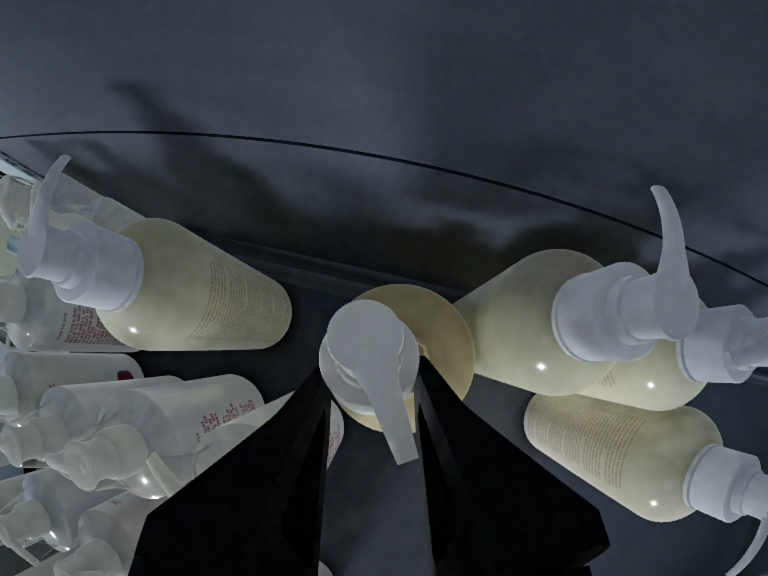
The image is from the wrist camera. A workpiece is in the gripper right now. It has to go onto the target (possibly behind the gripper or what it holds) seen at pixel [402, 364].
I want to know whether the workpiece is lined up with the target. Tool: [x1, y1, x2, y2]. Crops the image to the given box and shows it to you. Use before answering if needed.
[280, 290, 510, 520]
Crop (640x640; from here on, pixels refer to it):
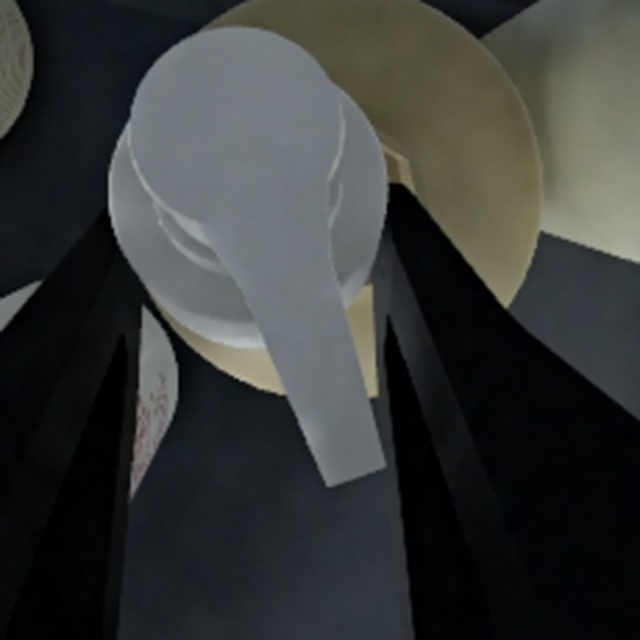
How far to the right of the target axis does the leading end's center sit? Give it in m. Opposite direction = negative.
-0.0108
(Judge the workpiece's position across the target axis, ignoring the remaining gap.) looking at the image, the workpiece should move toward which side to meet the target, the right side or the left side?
the right side
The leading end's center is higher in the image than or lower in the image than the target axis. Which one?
Lower
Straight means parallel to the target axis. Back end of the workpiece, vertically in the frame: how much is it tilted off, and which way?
17°, up
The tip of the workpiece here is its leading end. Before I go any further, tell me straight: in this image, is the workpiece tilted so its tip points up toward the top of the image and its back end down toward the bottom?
No
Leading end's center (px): (255, 227)
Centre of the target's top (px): (342, 205)
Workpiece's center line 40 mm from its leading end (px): (234, 122)
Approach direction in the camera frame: [0.02, 0.15, 0.99]
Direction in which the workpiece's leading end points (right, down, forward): [0.01, 0.44, 0.90]
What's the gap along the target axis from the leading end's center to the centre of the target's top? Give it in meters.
Unclear when looking along the axis: probably 0.0100 to 0.0240 m. A look from the side would settle it.
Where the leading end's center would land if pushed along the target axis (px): (260, 219)
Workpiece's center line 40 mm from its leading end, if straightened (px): (230, 266)
